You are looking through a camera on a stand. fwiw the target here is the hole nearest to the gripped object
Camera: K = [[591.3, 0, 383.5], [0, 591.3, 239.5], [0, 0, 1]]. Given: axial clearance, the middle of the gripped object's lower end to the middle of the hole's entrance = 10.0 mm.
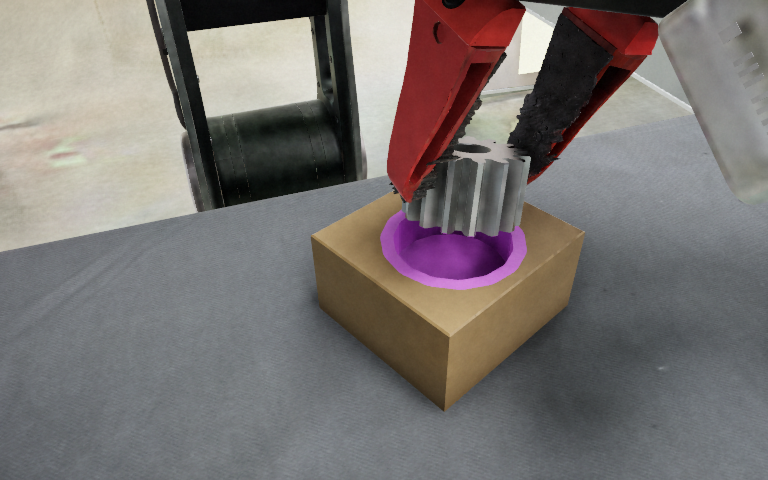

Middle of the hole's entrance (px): (452, 239)
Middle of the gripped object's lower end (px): (460, 216)
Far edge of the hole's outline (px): (455, 204)
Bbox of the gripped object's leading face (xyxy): [402, 198, 519, 237]
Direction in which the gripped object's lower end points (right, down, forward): [-0.07, 0.93, 0.36]
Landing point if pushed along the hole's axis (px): (458, 237)

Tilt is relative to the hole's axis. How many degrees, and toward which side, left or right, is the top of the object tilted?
3 degrees, right

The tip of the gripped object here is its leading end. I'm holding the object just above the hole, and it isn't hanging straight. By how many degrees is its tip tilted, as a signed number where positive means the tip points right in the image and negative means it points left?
-3°

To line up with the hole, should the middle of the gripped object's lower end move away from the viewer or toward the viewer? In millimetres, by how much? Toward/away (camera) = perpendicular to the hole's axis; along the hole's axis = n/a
1.1 mm toward

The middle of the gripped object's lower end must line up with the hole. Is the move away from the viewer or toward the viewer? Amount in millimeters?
1.1 mm toward

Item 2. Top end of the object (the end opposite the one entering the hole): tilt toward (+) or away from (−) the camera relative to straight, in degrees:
-18°
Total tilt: 18°
